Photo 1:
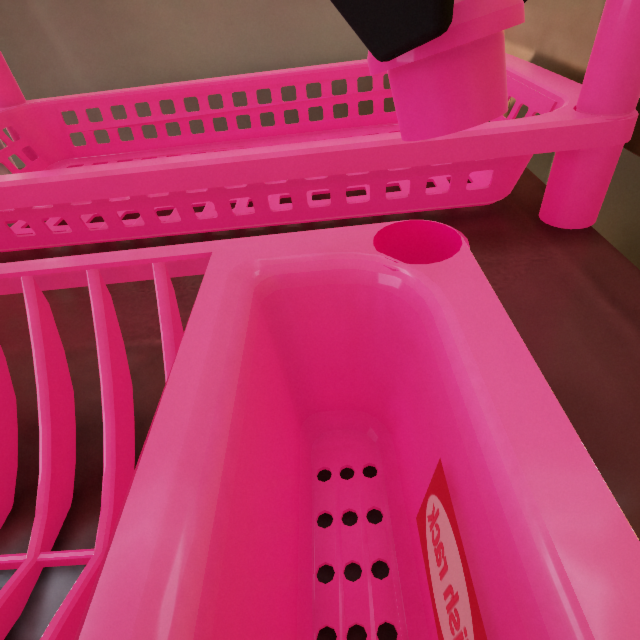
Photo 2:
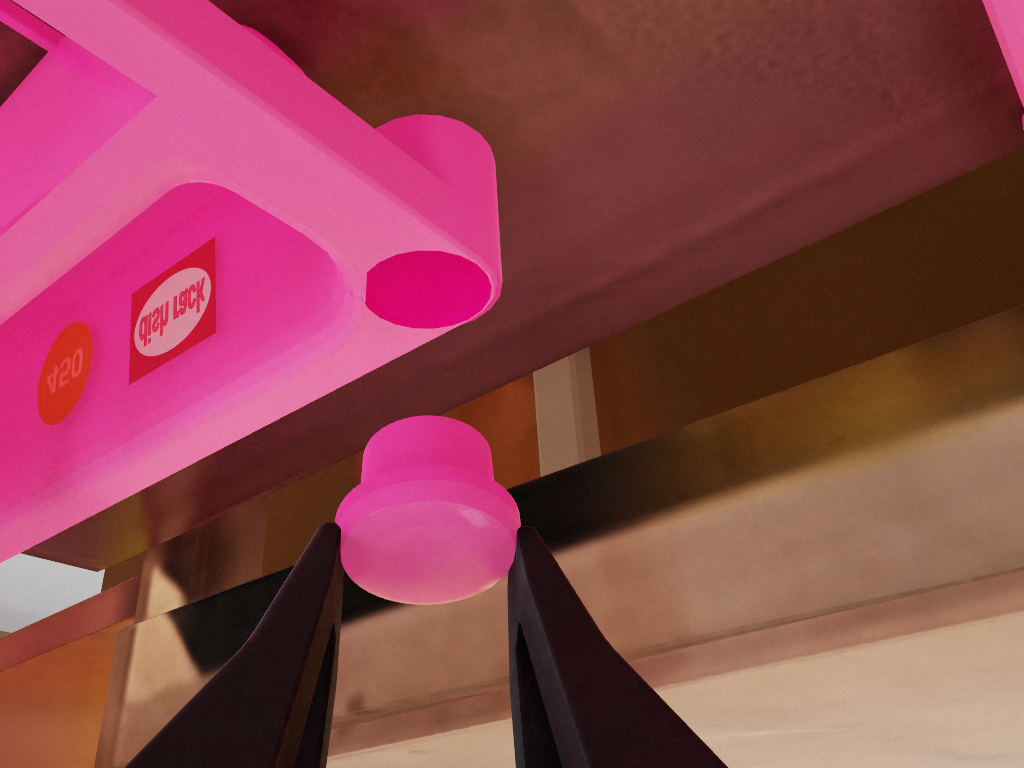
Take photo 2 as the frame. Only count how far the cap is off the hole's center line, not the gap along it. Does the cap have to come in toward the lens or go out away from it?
in
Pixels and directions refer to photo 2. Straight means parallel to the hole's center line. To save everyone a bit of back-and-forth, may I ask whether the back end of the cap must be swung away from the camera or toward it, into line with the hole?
Away
